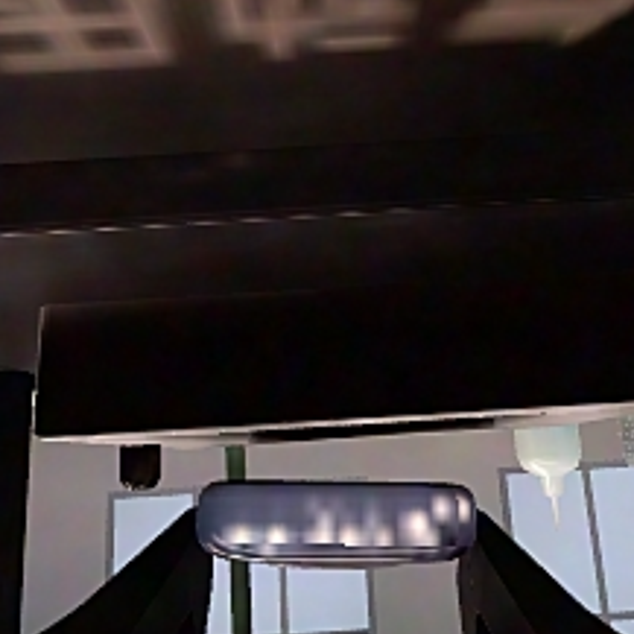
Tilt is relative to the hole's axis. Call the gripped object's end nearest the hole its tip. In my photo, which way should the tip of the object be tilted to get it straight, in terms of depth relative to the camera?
Toward the camera
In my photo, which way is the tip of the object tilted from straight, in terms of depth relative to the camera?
Away from the camera
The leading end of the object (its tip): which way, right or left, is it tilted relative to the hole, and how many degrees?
Right, 4.0°
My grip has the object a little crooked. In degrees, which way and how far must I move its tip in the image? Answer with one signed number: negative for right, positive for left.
4.0°
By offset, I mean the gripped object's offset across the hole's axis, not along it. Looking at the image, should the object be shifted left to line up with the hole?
No
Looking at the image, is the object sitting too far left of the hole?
Yes
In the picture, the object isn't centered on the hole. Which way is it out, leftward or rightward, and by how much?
Leftward, 7.6 mm
